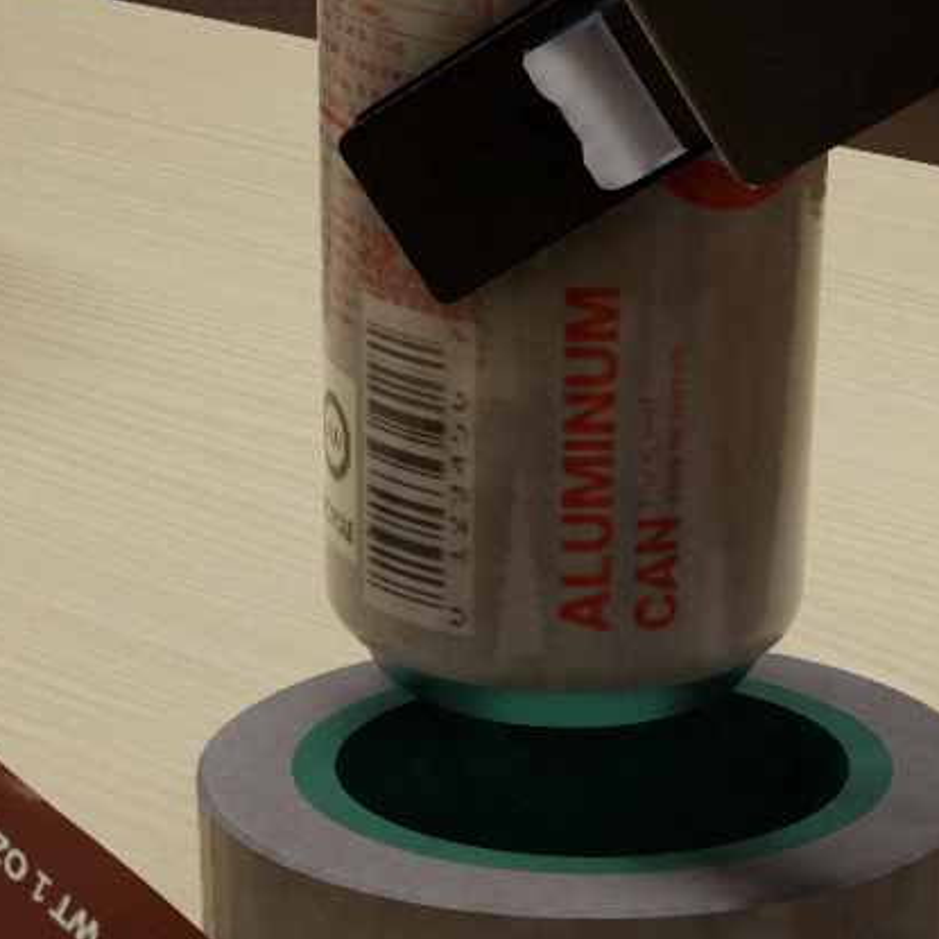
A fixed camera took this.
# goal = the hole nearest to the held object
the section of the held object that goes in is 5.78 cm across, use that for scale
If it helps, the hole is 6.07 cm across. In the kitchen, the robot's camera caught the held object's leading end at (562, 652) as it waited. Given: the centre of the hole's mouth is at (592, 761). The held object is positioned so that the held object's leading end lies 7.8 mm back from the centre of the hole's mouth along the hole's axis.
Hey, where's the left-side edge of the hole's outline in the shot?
(335, 760)
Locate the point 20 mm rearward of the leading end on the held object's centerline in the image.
(566, 496)
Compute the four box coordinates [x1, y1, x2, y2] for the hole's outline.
[334, 676, 848, 857]
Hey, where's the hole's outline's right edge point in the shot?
(849, 762)
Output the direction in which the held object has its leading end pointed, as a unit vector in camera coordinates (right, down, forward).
[-0.04, 0.87, 0.50]
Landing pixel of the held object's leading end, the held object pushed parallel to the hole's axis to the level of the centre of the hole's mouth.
(562, 712)
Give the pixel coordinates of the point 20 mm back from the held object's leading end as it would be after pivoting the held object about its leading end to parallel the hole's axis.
(562, 492)
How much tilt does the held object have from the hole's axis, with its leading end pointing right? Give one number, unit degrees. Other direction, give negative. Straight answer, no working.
-1
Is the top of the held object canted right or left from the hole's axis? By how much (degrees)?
Right, 1°
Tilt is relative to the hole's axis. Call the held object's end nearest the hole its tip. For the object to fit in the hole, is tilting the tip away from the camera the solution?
No
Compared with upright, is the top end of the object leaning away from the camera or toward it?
toward
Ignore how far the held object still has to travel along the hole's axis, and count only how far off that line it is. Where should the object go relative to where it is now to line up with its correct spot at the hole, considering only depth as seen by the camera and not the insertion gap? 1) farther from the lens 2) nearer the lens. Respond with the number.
2
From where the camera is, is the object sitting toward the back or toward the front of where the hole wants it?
back
